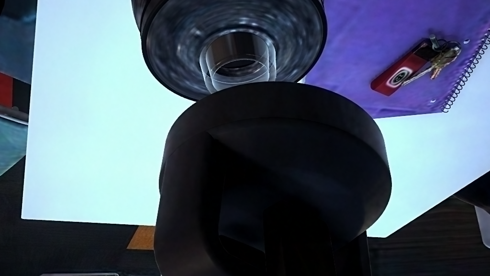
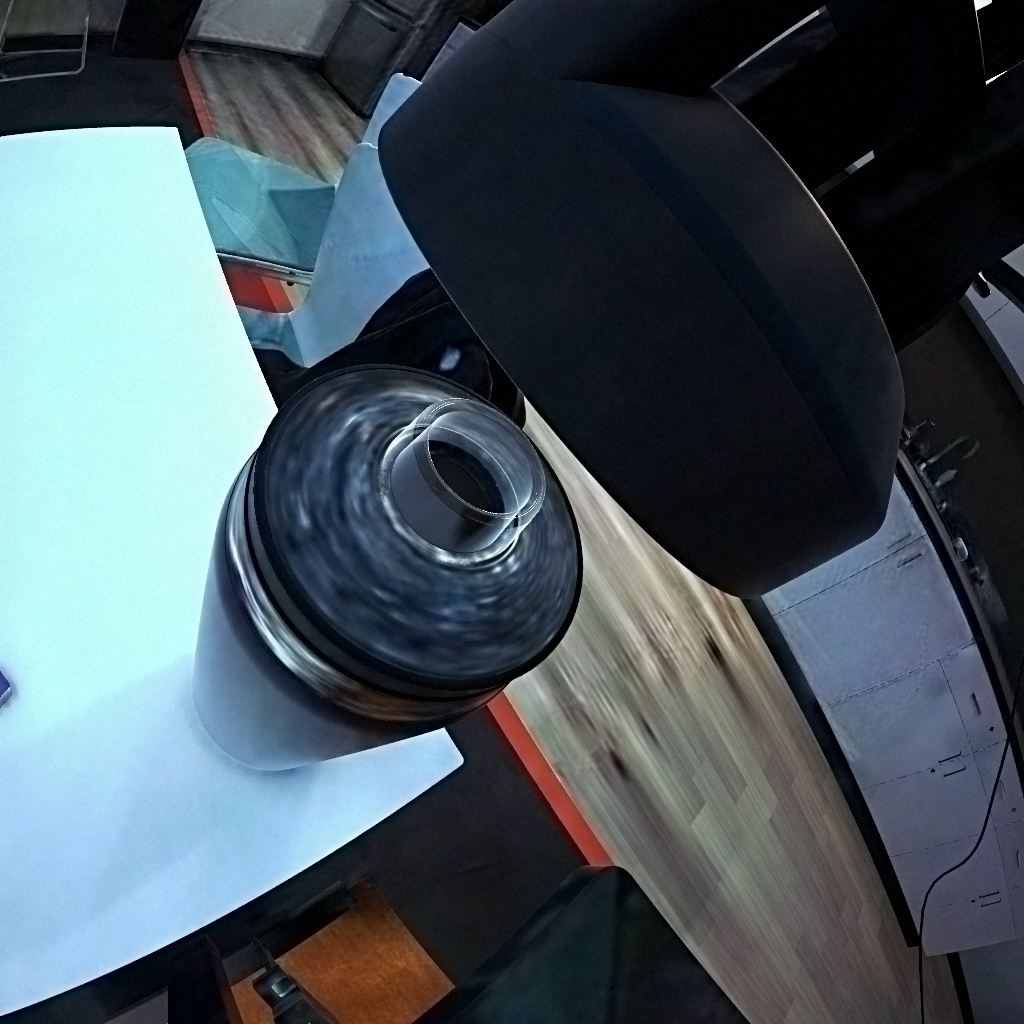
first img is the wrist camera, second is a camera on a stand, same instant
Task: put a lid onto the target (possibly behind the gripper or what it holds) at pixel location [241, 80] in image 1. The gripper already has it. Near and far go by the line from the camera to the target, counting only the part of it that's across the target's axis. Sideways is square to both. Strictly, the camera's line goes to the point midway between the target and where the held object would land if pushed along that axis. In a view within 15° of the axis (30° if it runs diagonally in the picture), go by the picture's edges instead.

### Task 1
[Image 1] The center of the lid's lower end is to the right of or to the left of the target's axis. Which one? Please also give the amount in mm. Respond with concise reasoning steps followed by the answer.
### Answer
Leading end at x=273, y=161, target at x=241, y=80
Gap along the axis ≈ 38.0 mm
Pushed straight on, it lands at x=258, y=79
Its miss has a component of 17.5 px right
Scale that way ≈ 2.55 px/mm
Offset = 17.5 / 2.55 = 6.9 mm
Final answer: Right, 6.9 mm
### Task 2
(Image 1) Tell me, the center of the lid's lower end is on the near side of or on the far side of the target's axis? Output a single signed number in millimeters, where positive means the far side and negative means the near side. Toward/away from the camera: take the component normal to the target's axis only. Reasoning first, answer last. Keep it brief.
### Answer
Image 1: leading end at x=273, y=161, target at x=241, y=80
Image 2: leading end at x=616, y=325, target at x=486, y=456
Let g be the gap along the axis, d the offset away from image 1's camera, and s the offset to the right in image 1
s ≈ 6.9 mm
In image 1 it looks 29.3 mm out along the axis: 0.76 g + 0.65 d - 0.02 s = 29.3
In image 2 it looks 0.1 mm across the axis (right is positive): -0.99 d + 0.14 s = 0.1
Solving: g = 38.0 mm, d = 0.9 mm
Final answer: 0.9
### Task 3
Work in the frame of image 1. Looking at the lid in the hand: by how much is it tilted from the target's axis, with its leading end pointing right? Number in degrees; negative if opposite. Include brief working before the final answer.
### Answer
Leading end at x=273, y=161
10 mm back along its center line: x=273, y=185
If it were straight, that would be at x=278, y=187
The difference has a component of 4.3 px left
At about 2.99 px/mm, that's 4.3 / 2.99 = 1.4 mm
Its rear end leans asin(1.4 / 10) = 8° that way, so its leading end points right
Final answer: 8
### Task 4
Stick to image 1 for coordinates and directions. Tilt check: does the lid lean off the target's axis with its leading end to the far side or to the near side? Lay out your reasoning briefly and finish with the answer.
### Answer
Leading end at x=273, y=161
10 mm back along its center line: x=273, y=185
If it were straight, that would be at x=278, y=187
The difference has a component of 2.0 px to the near side
At about 1.37 px/mm, that's 2.0 / 1.37 = 1.5 mm
Its rear end leans asin(1.5 / 10) = 9° that way, so its leading end points to the far side
Final answer: Far side
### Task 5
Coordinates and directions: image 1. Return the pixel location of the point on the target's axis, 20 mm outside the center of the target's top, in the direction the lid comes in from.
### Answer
x=247, y=122
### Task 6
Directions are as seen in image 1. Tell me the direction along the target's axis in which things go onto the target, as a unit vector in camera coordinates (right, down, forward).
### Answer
[-0.12, -0.82, 0.55]
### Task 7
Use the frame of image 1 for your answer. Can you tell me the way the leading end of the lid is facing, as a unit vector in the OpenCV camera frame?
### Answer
[0.04, -0.75, 0.66]
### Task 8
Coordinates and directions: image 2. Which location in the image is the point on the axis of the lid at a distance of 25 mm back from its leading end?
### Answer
x=771, y=214
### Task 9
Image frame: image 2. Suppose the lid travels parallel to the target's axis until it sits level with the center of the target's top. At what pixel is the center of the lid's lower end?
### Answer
x=468, y=476
